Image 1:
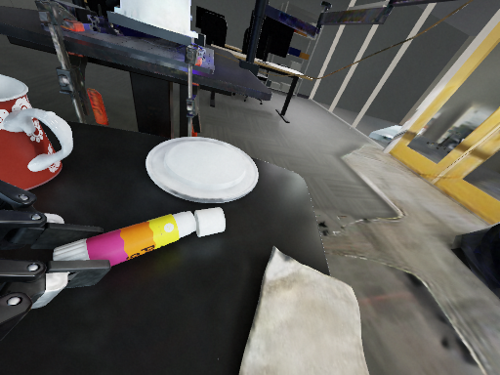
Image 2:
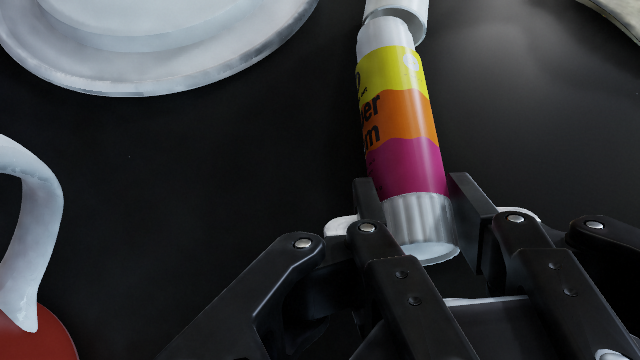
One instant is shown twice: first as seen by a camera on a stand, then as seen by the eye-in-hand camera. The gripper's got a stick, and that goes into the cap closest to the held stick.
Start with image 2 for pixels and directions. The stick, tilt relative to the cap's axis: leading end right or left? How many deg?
Left, 13°
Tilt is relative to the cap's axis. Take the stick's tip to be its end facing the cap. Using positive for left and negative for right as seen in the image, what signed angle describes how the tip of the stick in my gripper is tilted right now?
13°
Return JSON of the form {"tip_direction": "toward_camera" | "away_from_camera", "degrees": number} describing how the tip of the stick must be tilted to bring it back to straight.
{"tip_direction": "toward_camera", "degrees": 2}
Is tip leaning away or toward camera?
away
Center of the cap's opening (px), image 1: (196, 223)
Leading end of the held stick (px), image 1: (192, 220)
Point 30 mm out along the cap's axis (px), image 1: (168, 228)
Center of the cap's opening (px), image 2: (393, 30)
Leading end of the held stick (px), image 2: (382, 35)
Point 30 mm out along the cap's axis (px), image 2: (386, 81)
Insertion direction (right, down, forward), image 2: [0.17, -0.89, 0.41]
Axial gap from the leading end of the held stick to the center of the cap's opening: 4.4 mm
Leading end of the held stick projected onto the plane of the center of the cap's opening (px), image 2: (383, 28)
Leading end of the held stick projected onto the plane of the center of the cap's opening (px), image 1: (196, 220)
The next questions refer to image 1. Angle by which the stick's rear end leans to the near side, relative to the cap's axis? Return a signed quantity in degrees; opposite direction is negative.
10
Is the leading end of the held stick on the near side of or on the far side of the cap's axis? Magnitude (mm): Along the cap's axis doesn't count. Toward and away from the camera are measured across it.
Far side, 2.2 mm
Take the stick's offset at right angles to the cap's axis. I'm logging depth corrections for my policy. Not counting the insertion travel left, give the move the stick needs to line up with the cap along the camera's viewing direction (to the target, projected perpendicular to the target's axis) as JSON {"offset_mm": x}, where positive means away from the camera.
{"offset_mm": -2.2}
